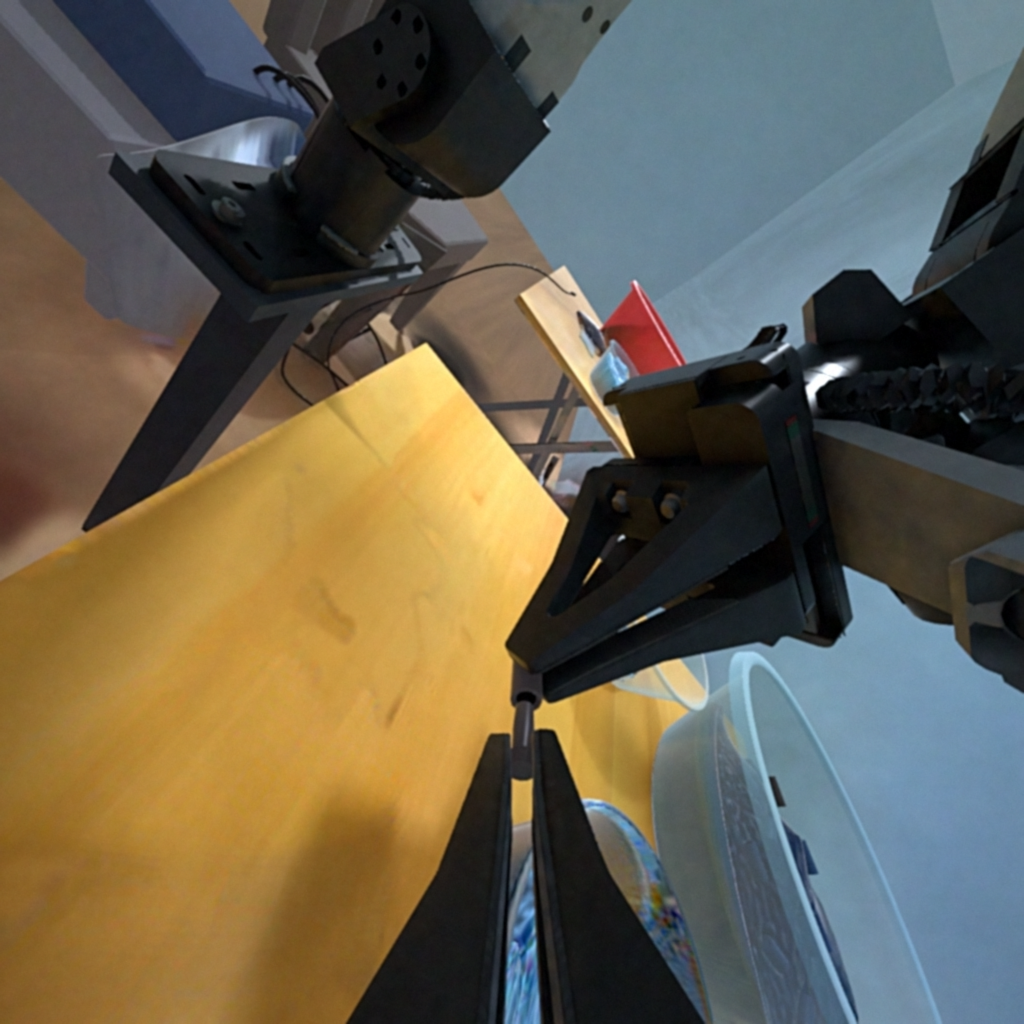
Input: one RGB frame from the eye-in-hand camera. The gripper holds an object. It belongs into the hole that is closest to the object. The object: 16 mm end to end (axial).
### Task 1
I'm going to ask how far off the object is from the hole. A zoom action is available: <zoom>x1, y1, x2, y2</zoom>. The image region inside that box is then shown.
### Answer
<zoom>460, 640, 610, 790</zoom>
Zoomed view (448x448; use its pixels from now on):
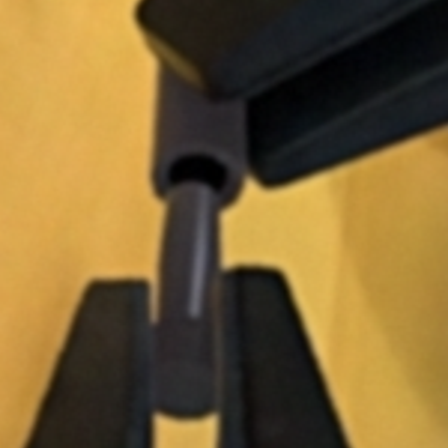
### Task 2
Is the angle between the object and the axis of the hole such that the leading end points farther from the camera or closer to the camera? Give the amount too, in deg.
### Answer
3 degrees closer
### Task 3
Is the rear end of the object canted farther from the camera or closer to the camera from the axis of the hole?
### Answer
Farther
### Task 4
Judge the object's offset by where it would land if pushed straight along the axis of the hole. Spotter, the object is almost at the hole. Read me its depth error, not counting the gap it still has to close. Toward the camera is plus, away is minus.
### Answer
+4.1 mm
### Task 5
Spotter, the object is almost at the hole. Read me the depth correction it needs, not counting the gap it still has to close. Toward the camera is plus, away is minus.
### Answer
-4.1 mm
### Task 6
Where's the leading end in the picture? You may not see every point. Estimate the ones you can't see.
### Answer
[192, 203]
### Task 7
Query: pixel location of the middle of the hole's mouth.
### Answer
[198, 180]
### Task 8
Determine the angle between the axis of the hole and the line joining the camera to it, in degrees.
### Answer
45
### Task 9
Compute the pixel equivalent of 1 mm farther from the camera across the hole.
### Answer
8.7
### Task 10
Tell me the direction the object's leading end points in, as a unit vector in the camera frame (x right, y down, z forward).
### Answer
[0.07, -0.41, 0.91]
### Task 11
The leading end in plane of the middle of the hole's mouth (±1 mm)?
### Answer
No
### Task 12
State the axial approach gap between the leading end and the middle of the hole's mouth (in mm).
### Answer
6.5
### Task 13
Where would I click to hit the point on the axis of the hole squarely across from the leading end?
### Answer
[195, 241]
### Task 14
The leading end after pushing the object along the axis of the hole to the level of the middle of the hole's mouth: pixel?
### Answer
[195, 143]
